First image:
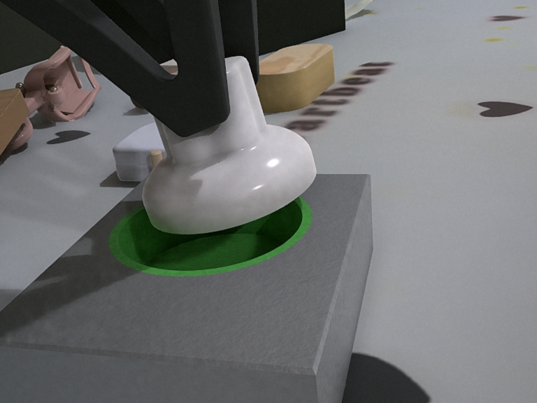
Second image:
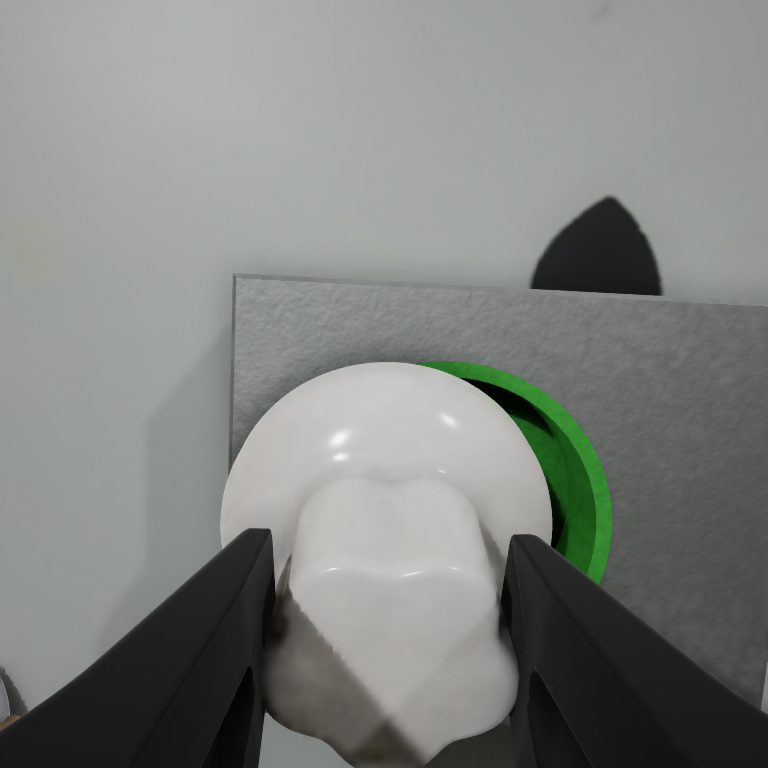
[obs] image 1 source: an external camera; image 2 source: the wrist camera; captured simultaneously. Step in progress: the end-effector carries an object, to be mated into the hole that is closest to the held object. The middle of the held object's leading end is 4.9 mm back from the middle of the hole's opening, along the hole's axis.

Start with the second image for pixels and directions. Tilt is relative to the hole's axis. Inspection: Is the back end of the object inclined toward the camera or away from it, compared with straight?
The back end is inclined 9.6° away from the camera.
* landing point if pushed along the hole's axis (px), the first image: (235, 207)
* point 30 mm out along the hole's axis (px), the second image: (463, 614)
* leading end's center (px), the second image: (386, 511)
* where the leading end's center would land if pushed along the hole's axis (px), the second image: (386, 501)
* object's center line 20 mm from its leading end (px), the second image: (387, 585)
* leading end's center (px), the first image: (233, 192)

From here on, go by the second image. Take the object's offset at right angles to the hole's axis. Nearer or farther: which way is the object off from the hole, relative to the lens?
Nearer

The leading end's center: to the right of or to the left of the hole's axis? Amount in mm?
9 mm left

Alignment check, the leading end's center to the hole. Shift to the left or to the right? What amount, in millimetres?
9 mm right
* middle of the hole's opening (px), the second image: (443, 528)
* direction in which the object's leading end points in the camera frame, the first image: [0.26, 0.89, 0.38]
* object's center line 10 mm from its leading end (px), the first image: (222, 161)
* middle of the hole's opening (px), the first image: (210, 222)
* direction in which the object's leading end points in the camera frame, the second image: [-0.01, -0.29, 0.96]
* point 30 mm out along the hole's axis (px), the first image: (194, 120)
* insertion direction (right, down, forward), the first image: [0.10, 0.91, 0.41]

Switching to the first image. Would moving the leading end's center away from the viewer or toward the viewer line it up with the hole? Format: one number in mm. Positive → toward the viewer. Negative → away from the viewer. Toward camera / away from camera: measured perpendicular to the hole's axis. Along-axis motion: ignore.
+8

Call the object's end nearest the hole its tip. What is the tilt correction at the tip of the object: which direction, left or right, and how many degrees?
Left, 9.4°

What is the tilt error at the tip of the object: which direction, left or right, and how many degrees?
Right, 9.4°
